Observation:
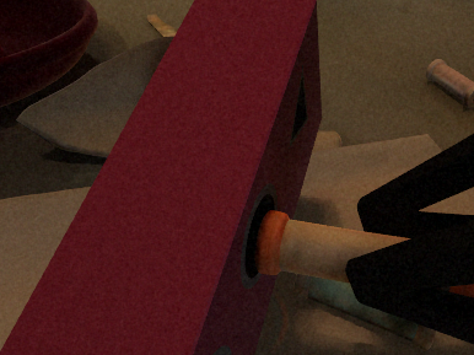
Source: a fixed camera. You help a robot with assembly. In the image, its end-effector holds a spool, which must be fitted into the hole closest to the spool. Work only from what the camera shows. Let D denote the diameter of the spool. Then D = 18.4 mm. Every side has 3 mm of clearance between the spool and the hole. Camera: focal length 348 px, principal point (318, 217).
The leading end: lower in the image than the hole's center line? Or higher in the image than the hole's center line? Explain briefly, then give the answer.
Leading end at (263, 241), hole at (261, 236)
Gap along the axis ≈ 0.6 mm
Pushed straight in, it lands at (261, 240)
Its miss has a component of 4.5 px toward the bottom of the picture
Scale that way ≈ 3.48 px/mm
Offset = 4.5 / 3.48 = 1.3 mm
Final answer: Lower
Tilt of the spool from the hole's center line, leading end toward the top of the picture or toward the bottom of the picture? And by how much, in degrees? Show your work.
Leading end at (263, 241)
20 mm back along its center line: (331, 252)
If it were straight, that would be at (331, 255)
The difference has a component of 3.0 px toward the top of the picture
At about 3.55 px/mm, that's 3.0 / 3.55 = 0.8 mm
Its rear end leans asin(0.8 / 20) = 2° that way, so its leading end points toward the bottom of the picture
Final answer: 2 deg down
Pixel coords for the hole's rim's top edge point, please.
(270, 194)
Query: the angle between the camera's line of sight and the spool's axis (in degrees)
74
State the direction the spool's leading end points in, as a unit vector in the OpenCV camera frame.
[-0.98, -0.15, 0.13]
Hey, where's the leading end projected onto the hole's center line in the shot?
(263, 236)
